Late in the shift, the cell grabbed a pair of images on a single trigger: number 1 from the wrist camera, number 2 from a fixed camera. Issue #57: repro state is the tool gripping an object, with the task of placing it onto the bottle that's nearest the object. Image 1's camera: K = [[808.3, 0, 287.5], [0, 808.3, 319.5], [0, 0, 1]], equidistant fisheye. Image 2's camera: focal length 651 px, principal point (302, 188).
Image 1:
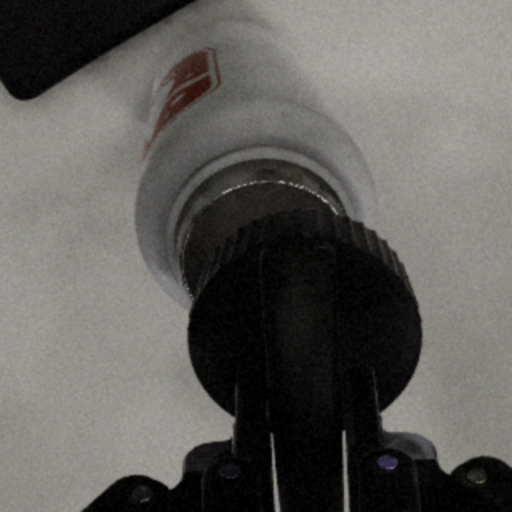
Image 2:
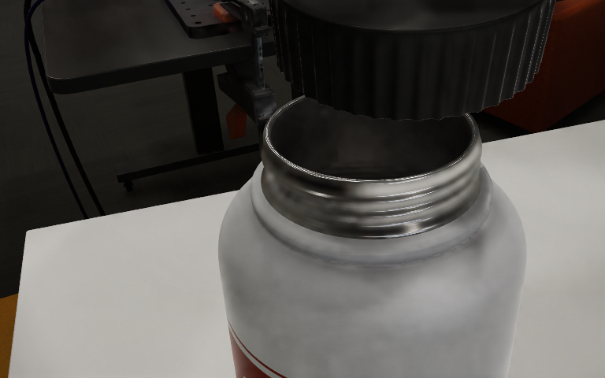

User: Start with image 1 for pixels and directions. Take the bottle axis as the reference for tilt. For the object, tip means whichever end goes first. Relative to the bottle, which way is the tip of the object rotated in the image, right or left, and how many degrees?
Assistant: Right, 7 degrees
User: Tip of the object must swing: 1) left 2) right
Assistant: 1
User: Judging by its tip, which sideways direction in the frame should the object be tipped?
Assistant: Left
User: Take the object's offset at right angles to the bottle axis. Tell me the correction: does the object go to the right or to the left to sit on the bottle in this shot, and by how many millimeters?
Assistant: To the left, 8.1 millimeters
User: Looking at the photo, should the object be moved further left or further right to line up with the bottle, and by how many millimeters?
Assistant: Further left, 8.1 mm
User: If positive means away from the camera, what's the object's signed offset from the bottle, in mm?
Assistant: +9.8 mm
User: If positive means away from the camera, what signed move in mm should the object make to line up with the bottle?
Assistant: -9.8 mm
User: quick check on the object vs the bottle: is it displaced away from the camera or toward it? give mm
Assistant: away from the camera, 9.8 mm
